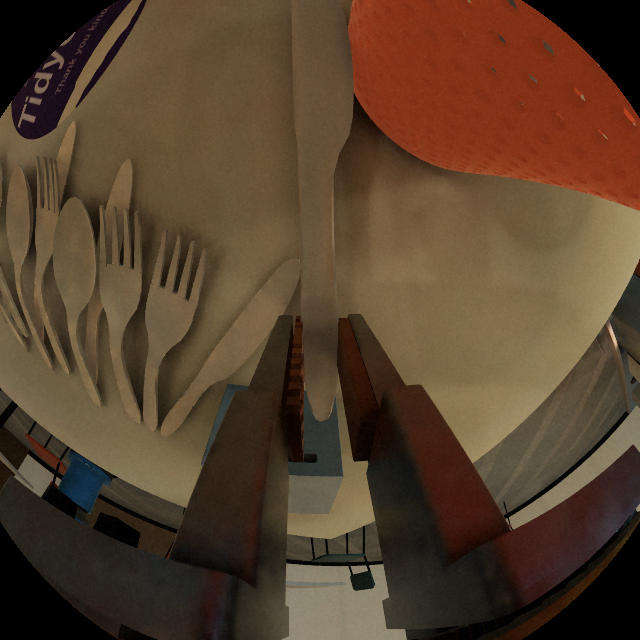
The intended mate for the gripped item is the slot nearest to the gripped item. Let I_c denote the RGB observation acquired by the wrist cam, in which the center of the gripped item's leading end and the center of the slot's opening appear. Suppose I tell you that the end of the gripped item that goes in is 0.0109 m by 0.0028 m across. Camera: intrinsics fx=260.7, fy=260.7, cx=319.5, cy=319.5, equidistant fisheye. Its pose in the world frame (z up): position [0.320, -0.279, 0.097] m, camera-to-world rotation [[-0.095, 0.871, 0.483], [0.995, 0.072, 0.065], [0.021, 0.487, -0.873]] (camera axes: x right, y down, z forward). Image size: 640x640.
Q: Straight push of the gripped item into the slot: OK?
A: No. Swing the gripped item's back end 7 deg to the right and 5 deg nearer to the camera, pivoting on its leading end. Shift the gripped item 5.7 mm to the left and 3.2 mm nearer to the camera. Then push it straight in.

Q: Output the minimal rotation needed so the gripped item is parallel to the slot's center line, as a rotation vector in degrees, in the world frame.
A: [0, 5, -7]

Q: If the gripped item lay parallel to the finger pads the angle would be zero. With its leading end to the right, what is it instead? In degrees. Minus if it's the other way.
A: 1

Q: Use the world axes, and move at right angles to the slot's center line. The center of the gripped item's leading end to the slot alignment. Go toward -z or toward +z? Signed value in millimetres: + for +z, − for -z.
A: 2.6

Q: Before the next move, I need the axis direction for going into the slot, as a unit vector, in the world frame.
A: [1.00, 0.00, 0.00]

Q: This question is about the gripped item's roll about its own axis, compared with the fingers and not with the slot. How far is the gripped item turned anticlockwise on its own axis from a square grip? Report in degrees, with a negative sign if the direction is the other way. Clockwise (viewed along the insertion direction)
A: 0

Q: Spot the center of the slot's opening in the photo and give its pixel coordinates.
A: (301, 457)

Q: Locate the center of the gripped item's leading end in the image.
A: (322, 419)

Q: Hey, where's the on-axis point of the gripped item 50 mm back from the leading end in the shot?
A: (318, 277)

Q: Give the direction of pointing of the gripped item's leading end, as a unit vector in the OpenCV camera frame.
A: [0.02, 0.92, 0.40]

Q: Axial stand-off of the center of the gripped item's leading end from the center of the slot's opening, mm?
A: 23.2 mm

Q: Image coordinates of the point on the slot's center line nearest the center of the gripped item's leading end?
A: (304, 424)

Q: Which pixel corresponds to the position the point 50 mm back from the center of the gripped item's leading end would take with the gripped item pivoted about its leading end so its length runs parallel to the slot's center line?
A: (342, 284)
